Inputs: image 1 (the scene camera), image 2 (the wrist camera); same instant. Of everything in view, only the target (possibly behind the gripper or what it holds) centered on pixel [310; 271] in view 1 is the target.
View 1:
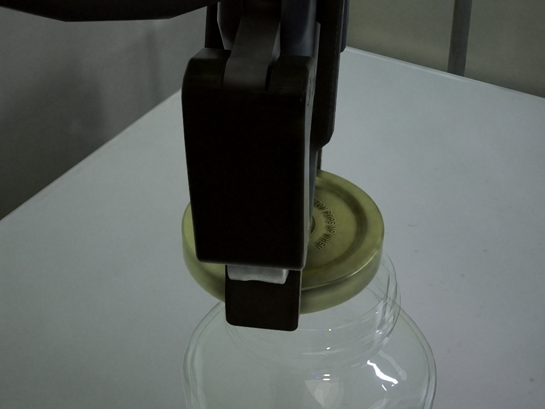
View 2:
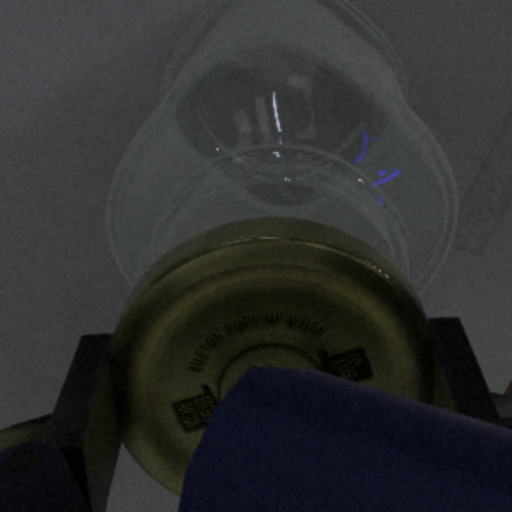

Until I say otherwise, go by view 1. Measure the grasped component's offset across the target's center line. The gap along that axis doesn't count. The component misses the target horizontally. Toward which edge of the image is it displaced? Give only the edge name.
left
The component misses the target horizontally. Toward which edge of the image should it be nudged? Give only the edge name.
right
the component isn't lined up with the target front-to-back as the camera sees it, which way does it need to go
forward, toward the camera
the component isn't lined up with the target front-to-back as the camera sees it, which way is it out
back, away from the camera
